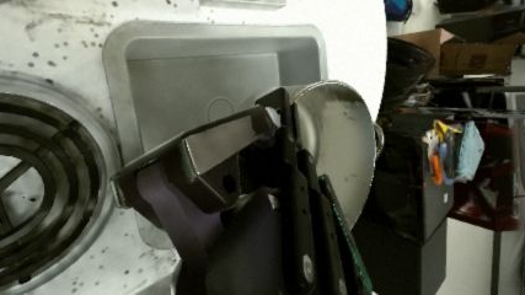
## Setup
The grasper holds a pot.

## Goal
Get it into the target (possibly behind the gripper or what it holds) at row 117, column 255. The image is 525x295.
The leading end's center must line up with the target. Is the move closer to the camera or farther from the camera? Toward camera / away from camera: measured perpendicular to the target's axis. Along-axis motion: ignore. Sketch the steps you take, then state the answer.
Leading end at [269, 154], target at [255, 117]
Gap along the axis ≈ 41.8 mm
Pushed straight in, it lands at [241, 147]
Its miss has a component of 8.2 px closer to the camera
Scale that way ≈ 0.78 px/mm
Offset = 8.2 / 0.78 = 10.5 mm
Answer: Farther

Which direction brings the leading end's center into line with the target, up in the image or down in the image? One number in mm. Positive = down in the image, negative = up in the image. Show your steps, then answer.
Leading end at [269, 154], target at [255, 117]
Gap along the axis ≈ 41.8 mm
Pushed straight in, it lands at [241, 147]
Its miss has a component of 32.0 px down in the image
Scale that way ≈ 0.99 px/mm
Offset = 32.0 / 0.99 = 32.3 mm
Answer: -32.3

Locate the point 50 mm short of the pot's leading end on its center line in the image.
[313, 169]

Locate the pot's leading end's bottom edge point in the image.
[257, 213]

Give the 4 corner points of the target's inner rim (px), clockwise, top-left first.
[121, 38], [319, 36], [327, 159], [159, 238]

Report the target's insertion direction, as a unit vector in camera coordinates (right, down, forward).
[-0.63, -0.07, 0.77]

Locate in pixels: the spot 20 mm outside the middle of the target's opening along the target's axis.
[268, 118]

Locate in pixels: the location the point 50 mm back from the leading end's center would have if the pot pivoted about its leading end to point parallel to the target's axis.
[315, 166]

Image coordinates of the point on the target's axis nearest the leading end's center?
[284, 120]
